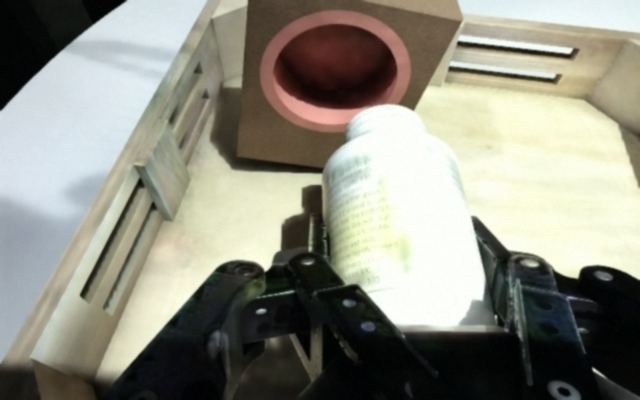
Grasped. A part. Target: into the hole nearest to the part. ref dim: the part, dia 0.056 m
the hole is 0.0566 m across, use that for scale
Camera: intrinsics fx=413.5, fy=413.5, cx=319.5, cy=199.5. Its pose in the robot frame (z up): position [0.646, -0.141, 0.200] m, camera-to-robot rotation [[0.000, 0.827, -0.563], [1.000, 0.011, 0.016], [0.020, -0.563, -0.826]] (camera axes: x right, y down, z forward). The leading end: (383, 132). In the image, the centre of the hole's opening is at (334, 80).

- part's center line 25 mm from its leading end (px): (389, 176)
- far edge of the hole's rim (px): (340, 124)
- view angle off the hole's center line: 40°
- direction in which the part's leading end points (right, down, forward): [0.00, -0.83, 0.56]
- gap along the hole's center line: 22.1 mm
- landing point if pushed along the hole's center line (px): (379, 98)
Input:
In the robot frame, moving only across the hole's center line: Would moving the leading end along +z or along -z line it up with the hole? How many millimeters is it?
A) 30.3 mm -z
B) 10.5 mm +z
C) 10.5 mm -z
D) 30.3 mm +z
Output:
B
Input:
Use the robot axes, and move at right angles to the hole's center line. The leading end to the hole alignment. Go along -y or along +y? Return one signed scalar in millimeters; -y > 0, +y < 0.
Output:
22.1
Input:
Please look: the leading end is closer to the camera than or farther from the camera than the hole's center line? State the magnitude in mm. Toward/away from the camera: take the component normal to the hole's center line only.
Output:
13.8 mm farther
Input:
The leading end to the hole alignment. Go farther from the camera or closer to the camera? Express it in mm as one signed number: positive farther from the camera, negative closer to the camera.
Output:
-13.8
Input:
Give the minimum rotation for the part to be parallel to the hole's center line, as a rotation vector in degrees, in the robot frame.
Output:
[0, 0, 0]
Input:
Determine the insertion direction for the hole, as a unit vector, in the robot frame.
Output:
[-1.00, 0.00, 0.00]
